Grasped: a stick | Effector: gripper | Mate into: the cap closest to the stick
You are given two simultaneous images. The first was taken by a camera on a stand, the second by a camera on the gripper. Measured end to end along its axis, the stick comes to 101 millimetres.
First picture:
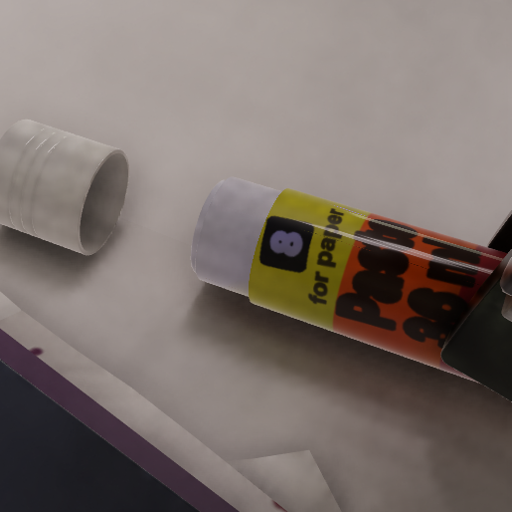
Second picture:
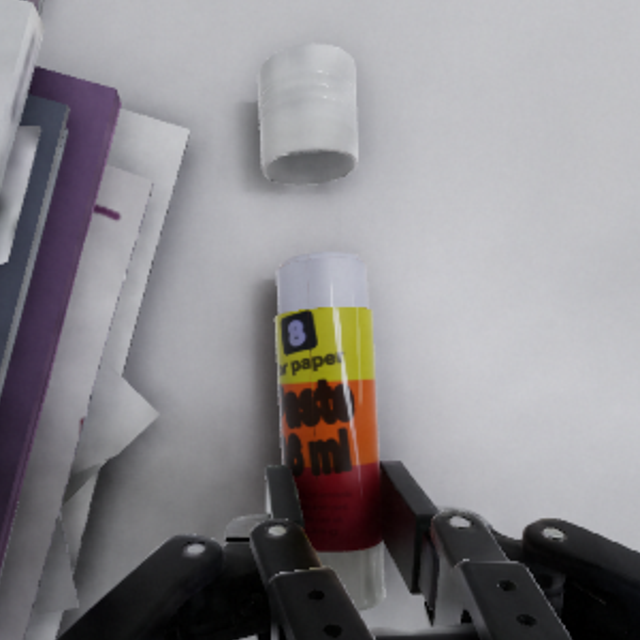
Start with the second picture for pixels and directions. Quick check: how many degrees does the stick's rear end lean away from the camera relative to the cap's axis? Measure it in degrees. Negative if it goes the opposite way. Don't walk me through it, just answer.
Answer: 0
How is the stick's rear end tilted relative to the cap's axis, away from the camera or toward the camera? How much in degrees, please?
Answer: 0°
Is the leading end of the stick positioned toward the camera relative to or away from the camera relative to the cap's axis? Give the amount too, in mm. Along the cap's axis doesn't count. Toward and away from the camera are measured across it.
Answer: 2.1 mm toward
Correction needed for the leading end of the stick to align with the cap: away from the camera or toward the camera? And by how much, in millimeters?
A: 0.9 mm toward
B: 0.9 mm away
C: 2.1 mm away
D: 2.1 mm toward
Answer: C
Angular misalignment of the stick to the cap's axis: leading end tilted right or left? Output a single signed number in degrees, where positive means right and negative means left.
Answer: -1
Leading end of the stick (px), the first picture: (209, 225)
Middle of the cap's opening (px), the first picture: (104, 202)
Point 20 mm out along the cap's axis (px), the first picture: (175, 227)
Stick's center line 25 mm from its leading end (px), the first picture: (307, 257)
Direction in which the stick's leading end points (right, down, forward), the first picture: [-0.85, -0.26, 0.45]
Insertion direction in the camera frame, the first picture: [-0.85, -0.28, 0.45]
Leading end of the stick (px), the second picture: (320, 261)
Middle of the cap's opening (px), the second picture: (309, 168)
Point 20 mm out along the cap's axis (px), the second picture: (312, 235)
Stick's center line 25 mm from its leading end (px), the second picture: (324, 344)
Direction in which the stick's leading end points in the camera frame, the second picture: [-0.05, -1.00, -0.02]
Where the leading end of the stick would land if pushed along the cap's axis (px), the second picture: (317, 165)
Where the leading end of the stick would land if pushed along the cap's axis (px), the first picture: (108, 191)
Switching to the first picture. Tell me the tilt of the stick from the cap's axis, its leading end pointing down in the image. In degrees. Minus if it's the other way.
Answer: 1
